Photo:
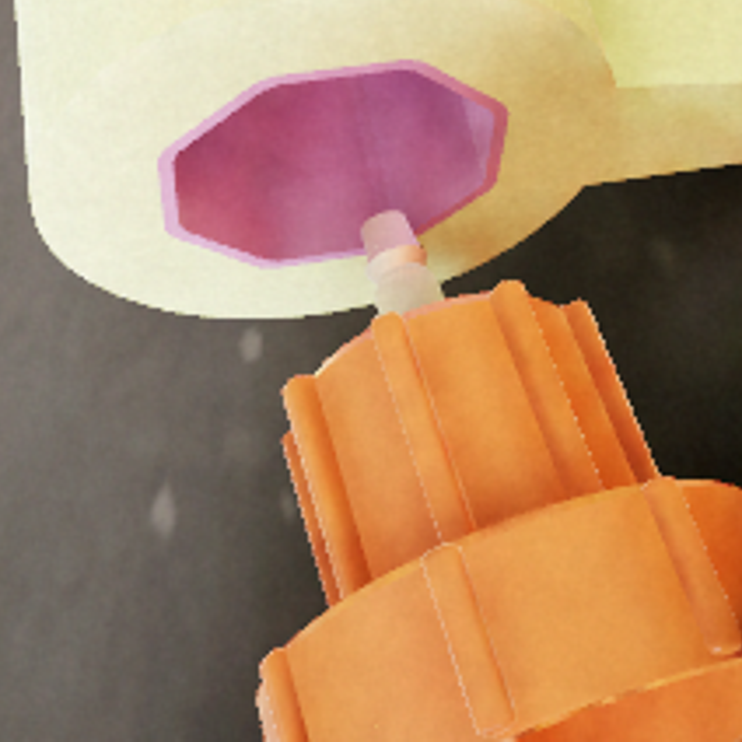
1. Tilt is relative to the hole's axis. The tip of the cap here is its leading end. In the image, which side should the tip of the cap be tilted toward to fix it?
Right

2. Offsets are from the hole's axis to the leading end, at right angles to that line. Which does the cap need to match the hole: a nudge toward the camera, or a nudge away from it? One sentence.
It needs a nudge toward the camera.

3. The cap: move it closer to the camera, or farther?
Closer

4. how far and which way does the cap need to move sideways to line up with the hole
4.5 mm left

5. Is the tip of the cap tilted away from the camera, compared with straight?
No
